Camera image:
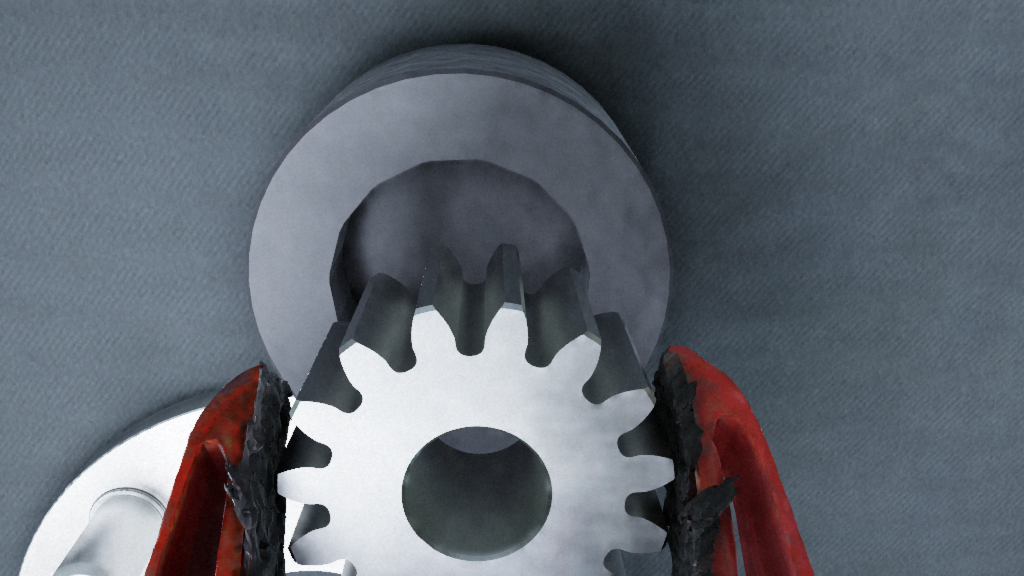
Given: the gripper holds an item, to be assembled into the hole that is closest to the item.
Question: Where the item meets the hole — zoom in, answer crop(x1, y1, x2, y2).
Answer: crop(190, 26, 740, 576)
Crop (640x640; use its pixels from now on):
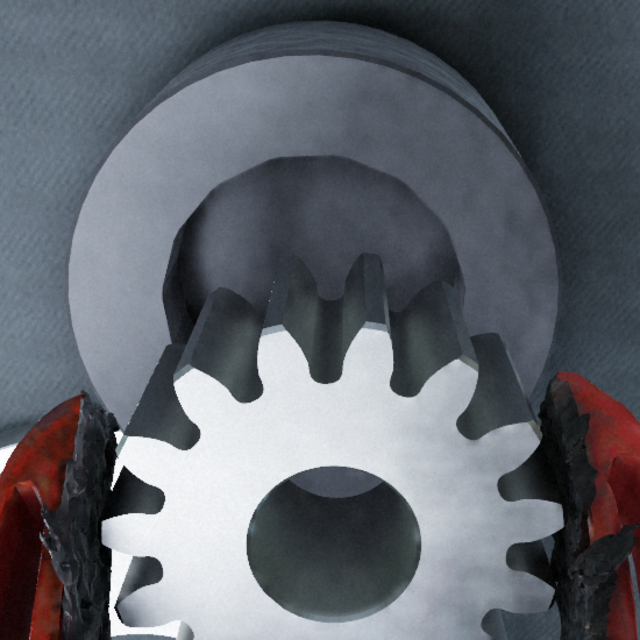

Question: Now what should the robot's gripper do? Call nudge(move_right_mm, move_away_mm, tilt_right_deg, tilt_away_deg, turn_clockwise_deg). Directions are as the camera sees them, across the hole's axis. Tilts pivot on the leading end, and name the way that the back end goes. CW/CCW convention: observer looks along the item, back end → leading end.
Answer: nudge(-3.9, -1.1, 0, 3, 0)

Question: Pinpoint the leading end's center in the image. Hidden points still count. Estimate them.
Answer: [337, 434]

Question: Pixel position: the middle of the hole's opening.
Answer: [314, 303]

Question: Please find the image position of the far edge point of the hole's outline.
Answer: [306, 438]

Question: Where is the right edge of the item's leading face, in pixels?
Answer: [526, 445]

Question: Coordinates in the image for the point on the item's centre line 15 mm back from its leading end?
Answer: [335, 495]

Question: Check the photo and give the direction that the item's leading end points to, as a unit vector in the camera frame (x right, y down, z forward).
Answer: [-0.02, -0.29, 0.96]

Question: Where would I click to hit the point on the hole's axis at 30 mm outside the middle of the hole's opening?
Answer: [306, 389]

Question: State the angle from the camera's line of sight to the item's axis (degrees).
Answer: 23.3

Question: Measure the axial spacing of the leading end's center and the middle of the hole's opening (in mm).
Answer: 39

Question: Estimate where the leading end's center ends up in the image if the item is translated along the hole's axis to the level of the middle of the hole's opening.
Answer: [341, 312]

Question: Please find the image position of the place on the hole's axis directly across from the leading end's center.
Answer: [302, 423]

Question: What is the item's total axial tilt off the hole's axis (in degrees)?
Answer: 3.3
